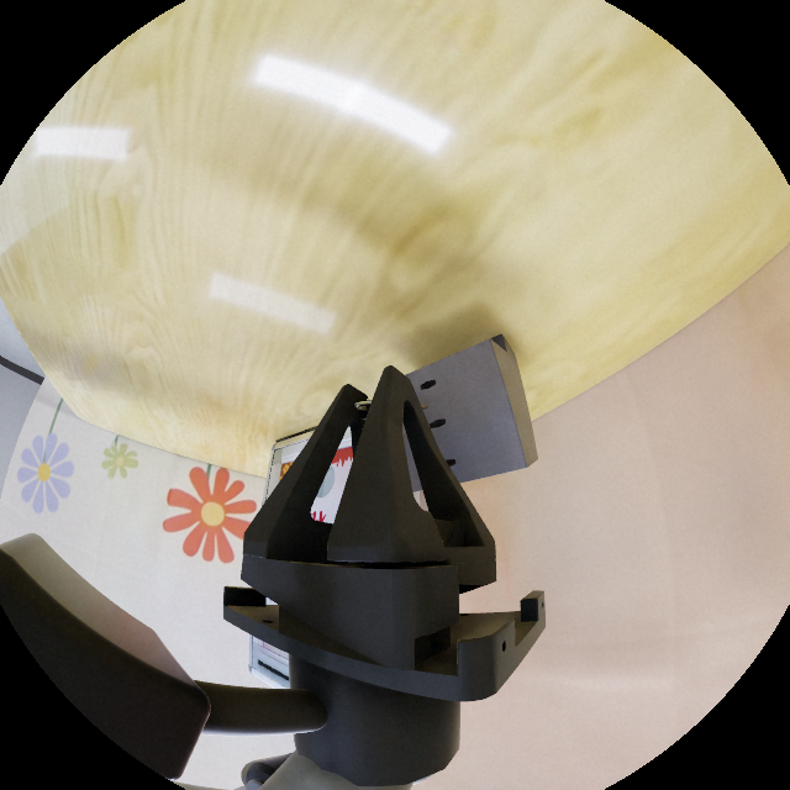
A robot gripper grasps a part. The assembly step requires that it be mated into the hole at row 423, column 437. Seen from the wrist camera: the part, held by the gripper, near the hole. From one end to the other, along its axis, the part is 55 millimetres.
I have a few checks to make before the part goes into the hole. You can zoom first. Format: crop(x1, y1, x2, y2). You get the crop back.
crop(350, 350, 480, 480)
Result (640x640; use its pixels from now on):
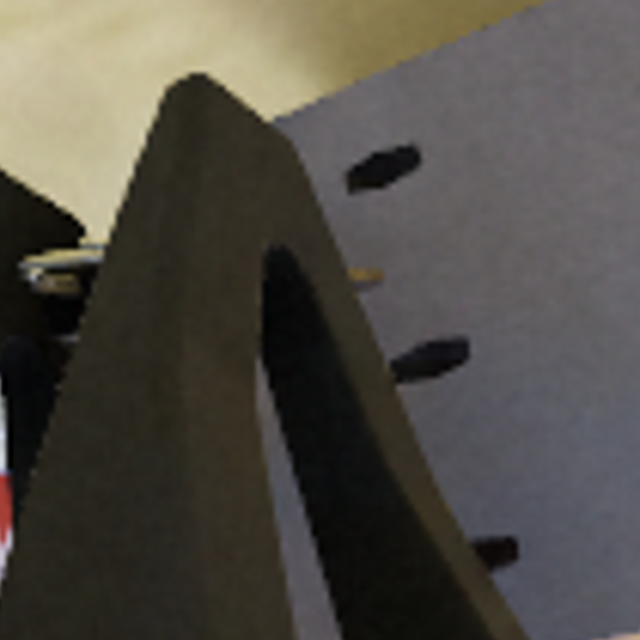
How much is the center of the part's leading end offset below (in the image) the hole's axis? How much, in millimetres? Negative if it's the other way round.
-8.3
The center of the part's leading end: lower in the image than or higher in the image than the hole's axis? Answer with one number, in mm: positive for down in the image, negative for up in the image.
-8.3
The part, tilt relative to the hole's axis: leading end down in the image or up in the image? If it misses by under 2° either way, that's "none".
Up
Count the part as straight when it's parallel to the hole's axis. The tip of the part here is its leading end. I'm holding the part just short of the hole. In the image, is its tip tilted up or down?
Up
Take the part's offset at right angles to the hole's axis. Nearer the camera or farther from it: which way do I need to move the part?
Nearer the camera.
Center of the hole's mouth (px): (429, 360)
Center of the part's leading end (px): (376, 280)
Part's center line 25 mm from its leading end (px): (246, 282)
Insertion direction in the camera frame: [0.58, 0.08, 0.81]
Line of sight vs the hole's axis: 27°
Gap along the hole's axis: 7.6 mm
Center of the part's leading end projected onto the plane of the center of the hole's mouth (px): (410, 284)
